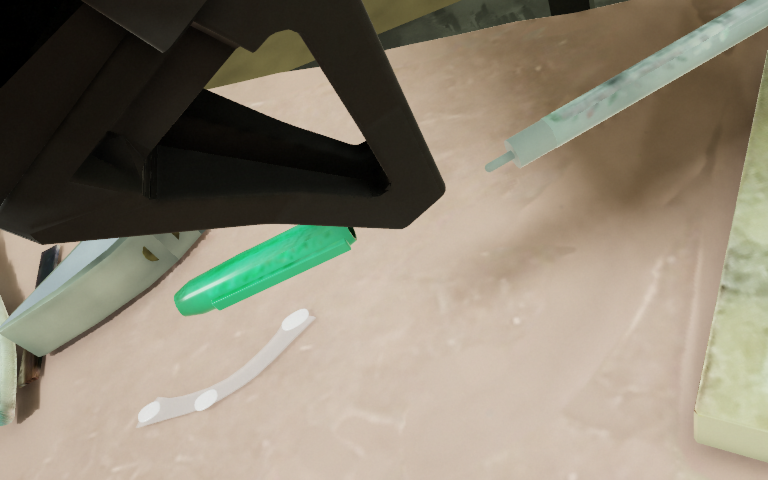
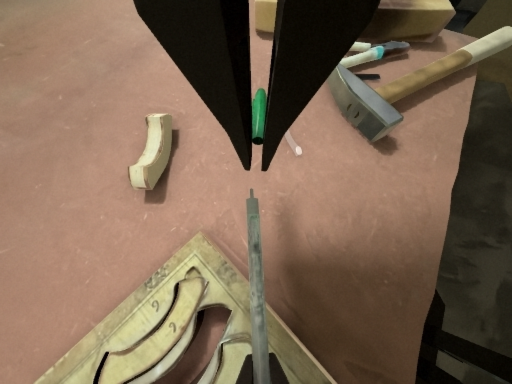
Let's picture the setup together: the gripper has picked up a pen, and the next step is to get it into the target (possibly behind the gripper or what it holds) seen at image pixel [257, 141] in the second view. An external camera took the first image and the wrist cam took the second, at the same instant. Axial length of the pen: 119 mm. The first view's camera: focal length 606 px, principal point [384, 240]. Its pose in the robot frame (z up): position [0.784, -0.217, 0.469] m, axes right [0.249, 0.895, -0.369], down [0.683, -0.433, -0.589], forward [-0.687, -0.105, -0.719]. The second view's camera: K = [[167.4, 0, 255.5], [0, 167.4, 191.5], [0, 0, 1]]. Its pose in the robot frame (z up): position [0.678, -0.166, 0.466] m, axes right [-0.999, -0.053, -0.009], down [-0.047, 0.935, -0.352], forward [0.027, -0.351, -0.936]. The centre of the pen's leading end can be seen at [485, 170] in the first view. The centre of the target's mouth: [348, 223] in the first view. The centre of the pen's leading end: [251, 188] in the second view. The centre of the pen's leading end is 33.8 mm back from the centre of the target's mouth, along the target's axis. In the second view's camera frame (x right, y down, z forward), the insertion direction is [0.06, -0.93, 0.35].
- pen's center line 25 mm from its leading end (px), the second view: [253, 230]
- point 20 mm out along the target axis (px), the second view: [256, 167]
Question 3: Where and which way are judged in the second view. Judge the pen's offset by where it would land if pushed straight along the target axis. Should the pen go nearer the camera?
Yes
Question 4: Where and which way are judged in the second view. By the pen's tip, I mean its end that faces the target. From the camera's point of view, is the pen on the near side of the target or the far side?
The far side.
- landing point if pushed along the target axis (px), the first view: [353, 233]
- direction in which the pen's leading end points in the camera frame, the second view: [-0.06, -0.94, 0.34]
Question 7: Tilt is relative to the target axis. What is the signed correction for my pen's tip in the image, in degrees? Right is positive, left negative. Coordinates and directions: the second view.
7°
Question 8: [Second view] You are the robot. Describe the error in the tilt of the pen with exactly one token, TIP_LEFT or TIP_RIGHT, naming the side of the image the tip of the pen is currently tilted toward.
TIP_LEFT
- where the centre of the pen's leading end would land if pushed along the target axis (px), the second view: [254, 142]
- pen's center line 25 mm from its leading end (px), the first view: [580, 115]
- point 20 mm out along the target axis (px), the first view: [425, 186]
